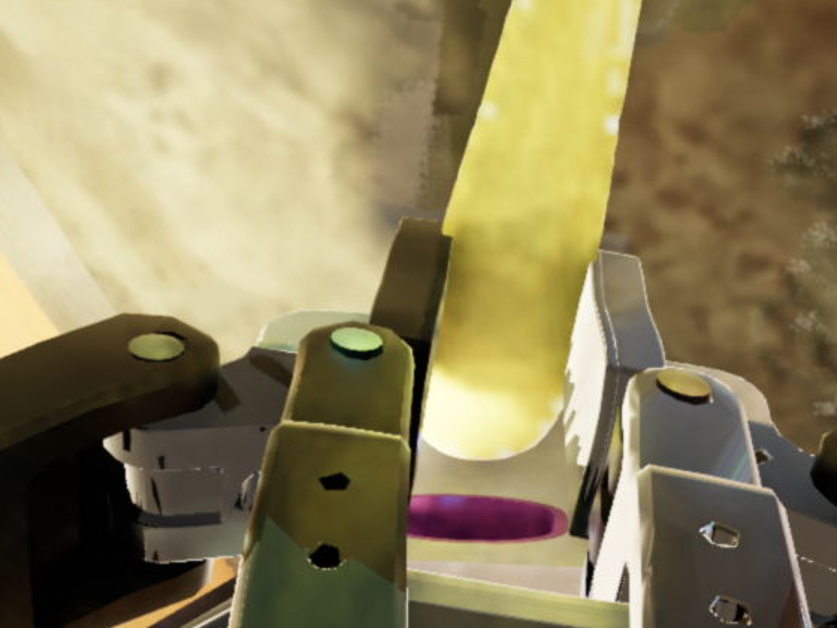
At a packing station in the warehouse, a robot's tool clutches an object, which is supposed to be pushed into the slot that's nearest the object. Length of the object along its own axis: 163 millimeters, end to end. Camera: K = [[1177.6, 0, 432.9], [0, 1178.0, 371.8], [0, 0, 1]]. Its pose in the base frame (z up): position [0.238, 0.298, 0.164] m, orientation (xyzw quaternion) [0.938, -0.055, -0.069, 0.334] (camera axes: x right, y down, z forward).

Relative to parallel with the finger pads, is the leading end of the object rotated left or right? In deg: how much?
right, 1°
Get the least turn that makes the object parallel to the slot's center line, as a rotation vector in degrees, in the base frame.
[-1, 0, 3]
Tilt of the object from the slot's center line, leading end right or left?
left
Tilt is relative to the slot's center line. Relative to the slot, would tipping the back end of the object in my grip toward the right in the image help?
No
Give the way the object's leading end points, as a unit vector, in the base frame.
[-0.25, -0.97, -0.02]
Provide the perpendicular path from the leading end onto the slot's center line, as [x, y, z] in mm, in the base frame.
[-0.4, 0.1, 3.3]
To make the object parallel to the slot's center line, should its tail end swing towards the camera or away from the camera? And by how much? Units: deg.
away, 1°
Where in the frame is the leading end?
(474, 456)
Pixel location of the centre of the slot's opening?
(466, 518)
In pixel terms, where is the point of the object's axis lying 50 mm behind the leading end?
(522, 171)
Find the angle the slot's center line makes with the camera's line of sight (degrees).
43°
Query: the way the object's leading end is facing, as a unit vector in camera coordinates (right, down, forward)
[-0.10, 0.75, 0.66]
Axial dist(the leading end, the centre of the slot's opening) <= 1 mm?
no
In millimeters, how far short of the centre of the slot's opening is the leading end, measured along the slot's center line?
10 mm
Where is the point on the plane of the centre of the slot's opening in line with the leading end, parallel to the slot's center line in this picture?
(470, 502)
